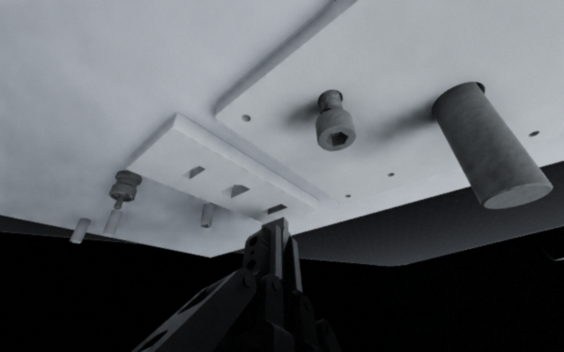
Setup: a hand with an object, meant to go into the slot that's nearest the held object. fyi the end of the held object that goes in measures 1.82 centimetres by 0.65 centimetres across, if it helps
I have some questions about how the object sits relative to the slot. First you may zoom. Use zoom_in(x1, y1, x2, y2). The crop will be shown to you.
zoom_in(230, 180, 330, 280)
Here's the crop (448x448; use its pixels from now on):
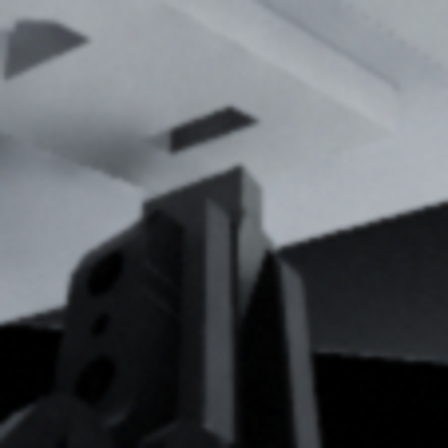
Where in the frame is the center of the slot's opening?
(198, 132)
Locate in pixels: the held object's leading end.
(202, 196)
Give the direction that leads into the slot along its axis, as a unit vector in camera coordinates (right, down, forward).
[-0.02, -0.84, 0.54]
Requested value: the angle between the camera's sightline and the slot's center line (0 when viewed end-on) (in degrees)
66°
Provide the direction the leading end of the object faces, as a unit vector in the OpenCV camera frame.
[0.02, -0.59, 0.81]
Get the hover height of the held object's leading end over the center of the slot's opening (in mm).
10.2 mm
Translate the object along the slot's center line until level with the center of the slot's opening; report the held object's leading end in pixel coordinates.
(202, 136)
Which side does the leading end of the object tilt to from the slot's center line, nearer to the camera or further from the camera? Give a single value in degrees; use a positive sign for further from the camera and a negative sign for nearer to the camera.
21
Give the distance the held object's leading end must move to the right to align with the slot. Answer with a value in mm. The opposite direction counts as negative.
-0.5
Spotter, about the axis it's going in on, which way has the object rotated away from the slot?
Clockwise
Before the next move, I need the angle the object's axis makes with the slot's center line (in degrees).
21°
